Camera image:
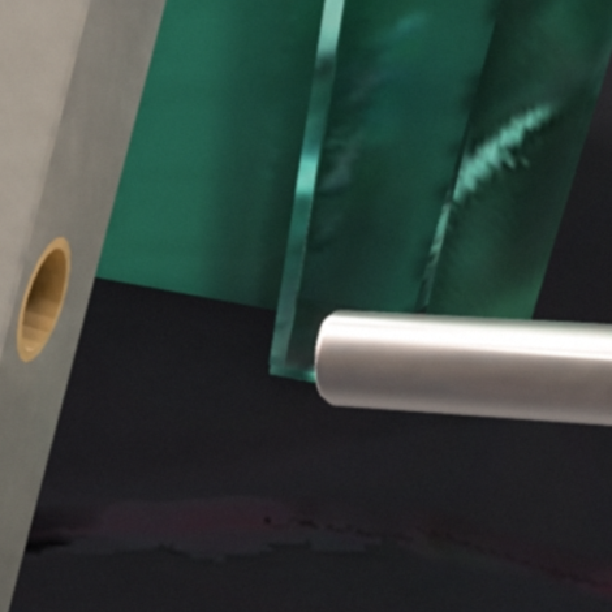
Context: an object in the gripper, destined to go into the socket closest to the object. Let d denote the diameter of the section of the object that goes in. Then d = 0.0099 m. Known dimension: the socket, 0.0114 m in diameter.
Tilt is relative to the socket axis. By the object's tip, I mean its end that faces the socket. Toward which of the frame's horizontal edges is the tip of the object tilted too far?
Toward the bottom edge
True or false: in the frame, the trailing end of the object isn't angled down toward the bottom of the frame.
True
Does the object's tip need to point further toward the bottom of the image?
No
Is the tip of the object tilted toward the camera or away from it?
away
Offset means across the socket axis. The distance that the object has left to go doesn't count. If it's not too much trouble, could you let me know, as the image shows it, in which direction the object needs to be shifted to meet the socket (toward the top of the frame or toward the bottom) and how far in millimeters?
Toward the bottom of the frame, 3 mm
